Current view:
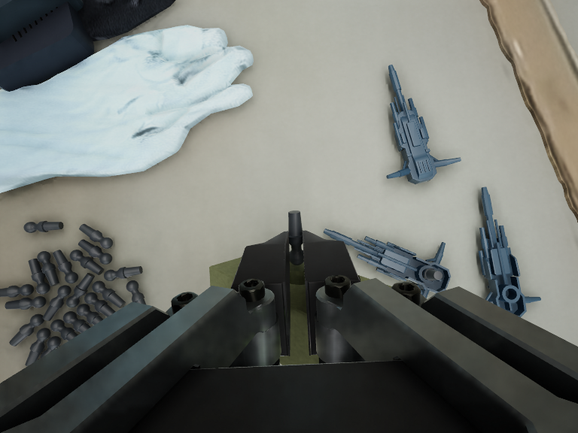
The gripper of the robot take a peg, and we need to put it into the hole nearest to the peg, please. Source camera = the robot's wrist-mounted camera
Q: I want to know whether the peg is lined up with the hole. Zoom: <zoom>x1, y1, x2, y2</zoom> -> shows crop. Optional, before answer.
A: <zoom>210, 210, 340, 340</zoom>
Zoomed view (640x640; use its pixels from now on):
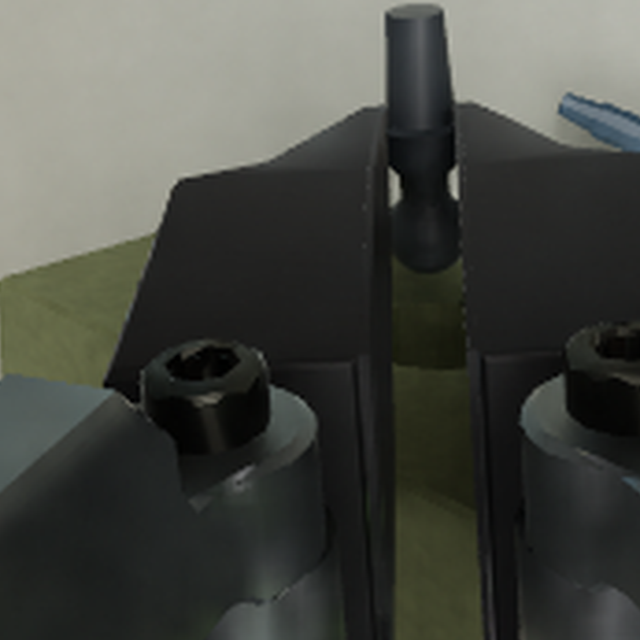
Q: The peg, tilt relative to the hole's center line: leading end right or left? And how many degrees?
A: right, 3°
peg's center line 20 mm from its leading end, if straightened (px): (431, 42)
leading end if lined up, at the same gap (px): (440, 316)
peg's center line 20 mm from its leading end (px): (416, 46)
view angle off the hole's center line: 67°
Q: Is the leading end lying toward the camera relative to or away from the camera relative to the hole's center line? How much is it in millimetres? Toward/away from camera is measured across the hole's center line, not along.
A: away, 9.8 mm
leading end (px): (429, 271)
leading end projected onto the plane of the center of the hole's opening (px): (429, 288)
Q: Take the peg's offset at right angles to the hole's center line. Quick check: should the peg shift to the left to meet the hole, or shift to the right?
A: It should shift to the right.
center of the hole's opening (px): (440, 335)
